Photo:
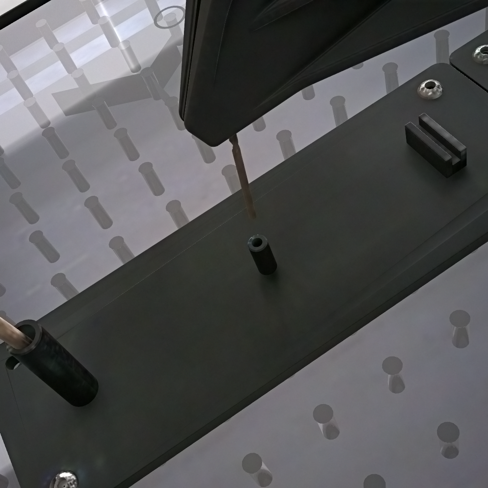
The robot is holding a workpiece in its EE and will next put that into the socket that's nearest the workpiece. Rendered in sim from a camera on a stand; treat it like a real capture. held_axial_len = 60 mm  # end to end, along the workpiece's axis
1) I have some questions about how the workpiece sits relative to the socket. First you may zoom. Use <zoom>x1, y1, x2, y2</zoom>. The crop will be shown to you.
<zoom>180, 150, 310, 280</zoom>
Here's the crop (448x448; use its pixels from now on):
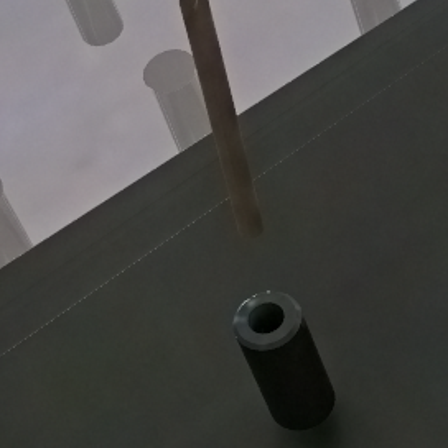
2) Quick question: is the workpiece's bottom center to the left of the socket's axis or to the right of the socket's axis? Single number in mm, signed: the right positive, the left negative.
1.9
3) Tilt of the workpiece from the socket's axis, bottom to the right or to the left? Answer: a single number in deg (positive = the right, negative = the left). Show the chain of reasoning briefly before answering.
Bottom at [251, 229]
30 mm back along its center line: [194, 3]
If it were straight, that would be at [158, 8]
The difference has a component of 35.7 px to the right
At about 12.85 px/mm, that's 35.7 / 12.85 = 2.8 mm
Its top leans asin(2.8 / 30) = 5° that way, so its bottom points to the left
So: -5
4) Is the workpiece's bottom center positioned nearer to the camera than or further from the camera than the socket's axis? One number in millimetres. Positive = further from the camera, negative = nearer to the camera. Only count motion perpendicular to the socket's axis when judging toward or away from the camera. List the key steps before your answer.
Bottom at [251, 229], socket at [266, 318]
Gap along the axis ≈ 10.7 mm
Pushed straight in, it lands at [279, 297]
Its miss has a component of 13.6 px further from the camera
Scale that way ≈ 8.8 px/mm
Offset = 13.6 / 8.8 = 1.5 mm
So: 1.5
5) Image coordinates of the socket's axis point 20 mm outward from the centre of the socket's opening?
[209, 188]
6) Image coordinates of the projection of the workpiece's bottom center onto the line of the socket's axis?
[236, 250]
